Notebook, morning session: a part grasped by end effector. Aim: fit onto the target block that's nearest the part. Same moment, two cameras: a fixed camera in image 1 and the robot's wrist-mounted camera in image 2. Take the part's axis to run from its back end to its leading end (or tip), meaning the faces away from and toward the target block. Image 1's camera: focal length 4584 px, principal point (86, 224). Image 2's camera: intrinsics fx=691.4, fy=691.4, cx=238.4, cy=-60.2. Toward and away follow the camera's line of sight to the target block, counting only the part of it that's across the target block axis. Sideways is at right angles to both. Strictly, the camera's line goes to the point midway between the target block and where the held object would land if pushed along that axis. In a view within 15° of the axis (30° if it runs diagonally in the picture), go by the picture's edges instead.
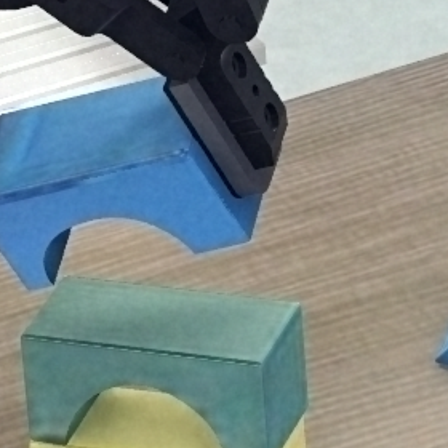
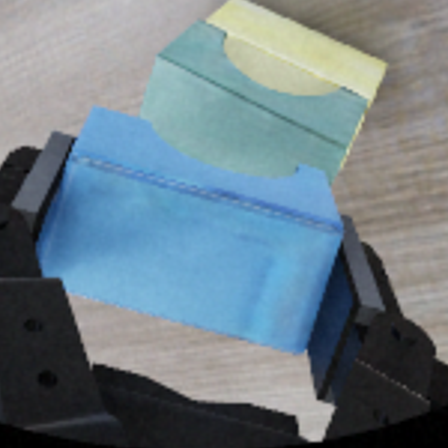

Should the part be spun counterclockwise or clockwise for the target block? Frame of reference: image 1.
Clockwise
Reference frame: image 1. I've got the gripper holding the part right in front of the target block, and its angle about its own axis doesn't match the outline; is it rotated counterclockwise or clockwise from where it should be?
It's rotated 2° counterclockwise from where it should be.
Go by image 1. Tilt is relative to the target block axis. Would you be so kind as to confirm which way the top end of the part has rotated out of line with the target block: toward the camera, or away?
Toward
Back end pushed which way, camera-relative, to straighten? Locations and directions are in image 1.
Away from the camera.
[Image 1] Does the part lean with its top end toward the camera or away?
toward
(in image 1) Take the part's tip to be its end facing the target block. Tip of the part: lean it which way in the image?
Left
